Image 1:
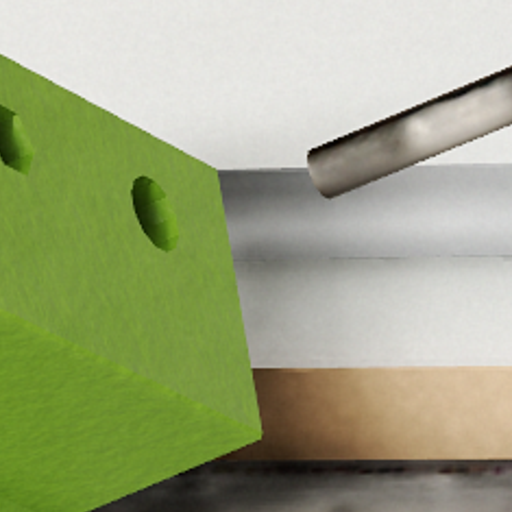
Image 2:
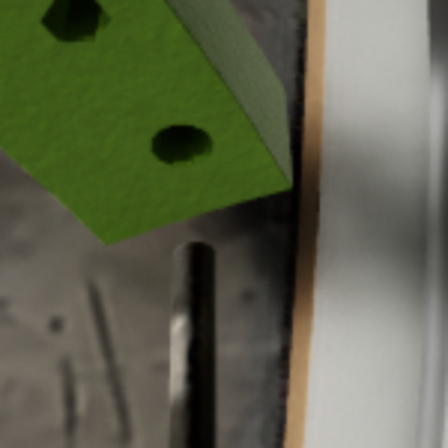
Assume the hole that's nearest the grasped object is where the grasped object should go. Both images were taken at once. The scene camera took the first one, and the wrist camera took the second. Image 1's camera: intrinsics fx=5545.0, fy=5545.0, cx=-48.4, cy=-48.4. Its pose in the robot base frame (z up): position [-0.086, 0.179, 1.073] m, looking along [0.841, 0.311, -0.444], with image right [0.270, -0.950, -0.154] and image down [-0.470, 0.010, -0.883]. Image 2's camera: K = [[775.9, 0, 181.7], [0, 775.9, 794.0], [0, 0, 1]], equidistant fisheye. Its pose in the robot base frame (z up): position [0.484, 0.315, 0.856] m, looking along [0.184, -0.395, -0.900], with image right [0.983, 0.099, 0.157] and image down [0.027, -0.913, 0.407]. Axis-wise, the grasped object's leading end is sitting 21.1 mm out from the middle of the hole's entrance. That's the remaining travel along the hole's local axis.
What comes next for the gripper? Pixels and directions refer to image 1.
Move the grasped object 4.0 mm toward the top of the picture and 5.4 mm to the near side. Then push it straight in.
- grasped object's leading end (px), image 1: (321,173)
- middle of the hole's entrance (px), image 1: (155,213)
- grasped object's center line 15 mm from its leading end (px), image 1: (422,132)
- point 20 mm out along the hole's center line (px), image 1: (284,155)
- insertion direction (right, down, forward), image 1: [-0.79, 0.38, 0.47]
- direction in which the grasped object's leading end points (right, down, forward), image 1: [-0.81, 0.37, 0.45]
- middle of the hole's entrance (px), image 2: (182,146)
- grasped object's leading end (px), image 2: (194,254)
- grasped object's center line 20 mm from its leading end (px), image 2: (193,353)
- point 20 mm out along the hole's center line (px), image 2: (179,224)
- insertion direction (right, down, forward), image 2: [0.02, -1.00, 0.03]
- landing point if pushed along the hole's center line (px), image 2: (196,171)
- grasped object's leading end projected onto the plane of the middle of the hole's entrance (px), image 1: (185,234)
